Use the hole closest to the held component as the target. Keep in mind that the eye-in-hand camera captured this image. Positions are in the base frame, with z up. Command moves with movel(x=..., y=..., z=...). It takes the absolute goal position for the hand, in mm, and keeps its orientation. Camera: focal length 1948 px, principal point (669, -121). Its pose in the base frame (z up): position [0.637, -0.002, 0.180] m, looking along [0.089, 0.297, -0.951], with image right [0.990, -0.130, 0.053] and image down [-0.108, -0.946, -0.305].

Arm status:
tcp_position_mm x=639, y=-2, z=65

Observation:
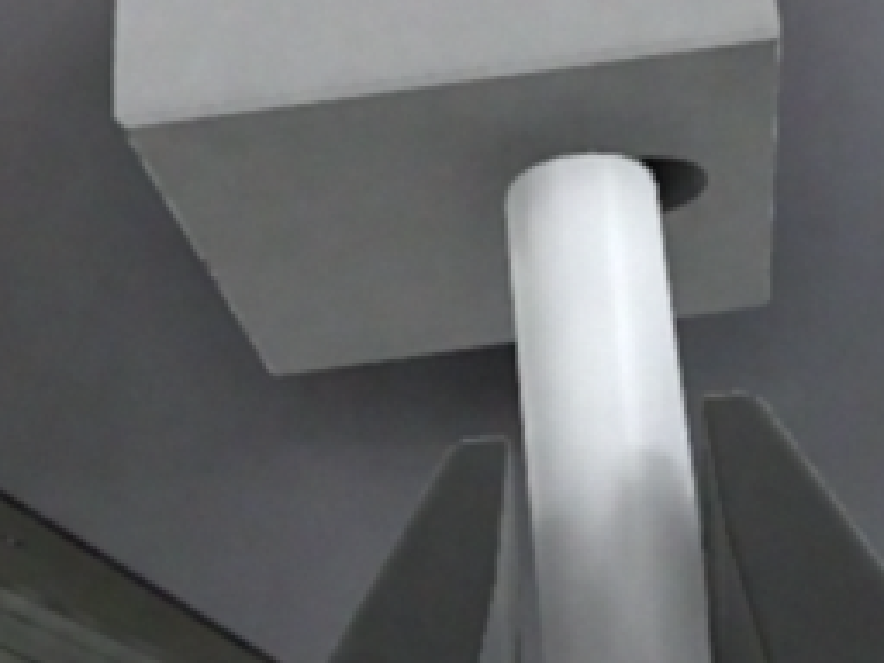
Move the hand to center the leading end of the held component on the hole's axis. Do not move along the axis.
movel(x=643, y=-4, z=57)
